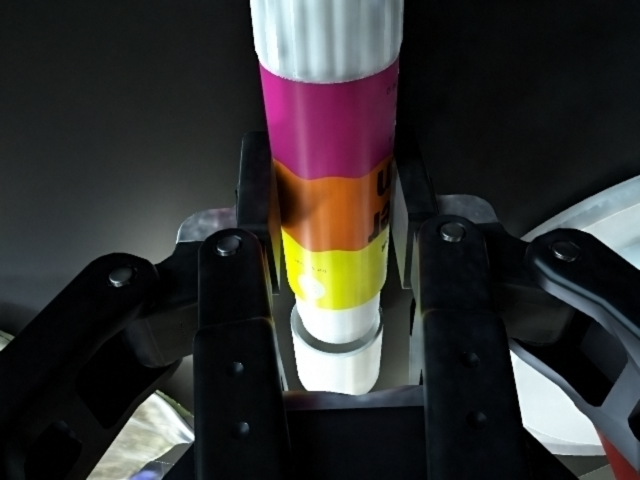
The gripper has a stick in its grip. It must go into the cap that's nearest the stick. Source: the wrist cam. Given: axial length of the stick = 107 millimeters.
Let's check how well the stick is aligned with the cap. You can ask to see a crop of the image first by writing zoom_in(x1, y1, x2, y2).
zoom_in(140, 10, 520, 390)
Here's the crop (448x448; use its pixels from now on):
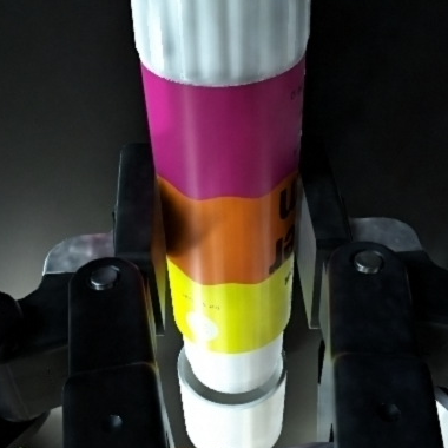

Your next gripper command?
It's lined up and straight, so slide it straight in.

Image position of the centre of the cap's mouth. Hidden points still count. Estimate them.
(232, 362)

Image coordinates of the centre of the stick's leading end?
(233, 358)

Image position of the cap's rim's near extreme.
(233, 405)

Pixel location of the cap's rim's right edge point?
(283, 360)

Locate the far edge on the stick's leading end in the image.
(232, 325)

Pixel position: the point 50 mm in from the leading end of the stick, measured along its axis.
(228, 216)

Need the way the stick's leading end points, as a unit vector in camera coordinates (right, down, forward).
[0.05, 0.72, 0.70]

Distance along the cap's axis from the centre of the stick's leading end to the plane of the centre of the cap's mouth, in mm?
2.0 mm

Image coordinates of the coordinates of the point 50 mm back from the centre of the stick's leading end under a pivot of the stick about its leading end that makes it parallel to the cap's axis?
(230, 218)

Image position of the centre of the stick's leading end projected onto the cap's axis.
(232, 357)

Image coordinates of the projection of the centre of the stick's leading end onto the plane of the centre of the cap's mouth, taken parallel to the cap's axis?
(233, 362)
